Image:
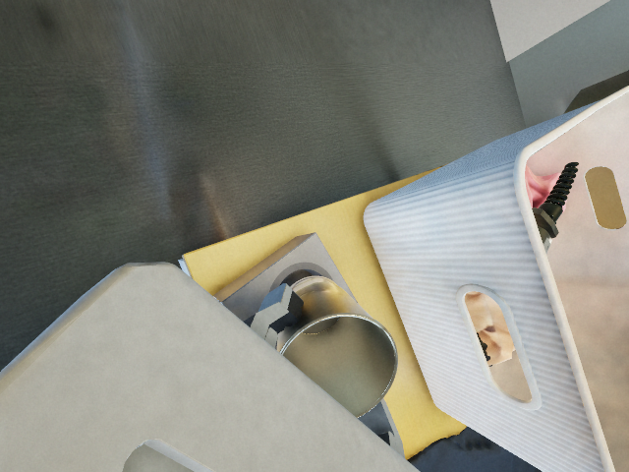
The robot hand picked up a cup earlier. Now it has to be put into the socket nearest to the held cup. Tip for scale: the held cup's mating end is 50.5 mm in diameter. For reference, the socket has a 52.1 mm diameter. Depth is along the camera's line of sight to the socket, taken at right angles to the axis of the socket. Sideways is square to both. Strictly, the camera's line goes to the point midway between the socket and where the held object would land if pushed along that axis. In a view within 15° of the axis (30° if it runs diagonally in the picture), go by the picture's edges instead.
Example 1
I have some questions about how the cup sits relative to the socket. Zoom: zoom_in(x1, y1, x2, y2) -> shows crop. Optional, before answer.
zoom_in(240, 180, 460, 400)
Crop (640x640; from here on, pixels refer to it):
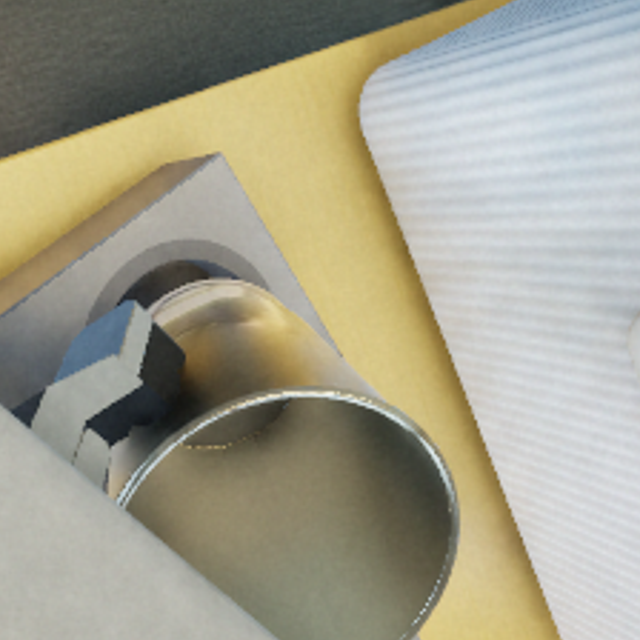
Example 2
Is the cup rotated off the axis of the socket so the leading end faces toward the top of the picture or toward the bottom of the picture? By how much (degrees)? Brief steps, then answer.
Leading end at (212,362)
50 mm back along its center line: (257,482)
If it were straight, that would be at (331,397)
The difference has a component of 102.5 px toward the bottom of the picture
At about 5.25 px/mm, that's 102.5 / 5.25 = 19.5 mm
Its tail end leans asin(19.5 / 50) = 23° that way, so its leading end points toward the top of the picture
So: 23 degrees up
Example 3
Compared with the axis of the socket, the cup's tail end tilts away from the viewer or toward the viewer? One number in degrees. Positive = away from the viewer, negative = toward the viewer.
-11
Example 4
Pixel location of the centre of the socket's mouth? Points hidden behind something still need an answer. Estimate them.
(189,353)
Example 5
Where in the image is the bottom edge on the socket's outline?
(162,449)
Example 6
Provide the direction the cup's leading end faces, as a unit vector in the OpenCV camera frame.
[-0.18, -0.21, 0.96]
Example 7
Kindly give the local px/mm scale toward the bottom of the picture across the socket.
3.7
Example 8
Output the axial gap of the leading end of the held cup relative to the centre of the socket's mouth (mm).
13.6
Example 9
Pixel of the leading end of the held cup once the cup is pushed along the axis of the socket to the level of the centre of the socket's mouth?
(189,355)
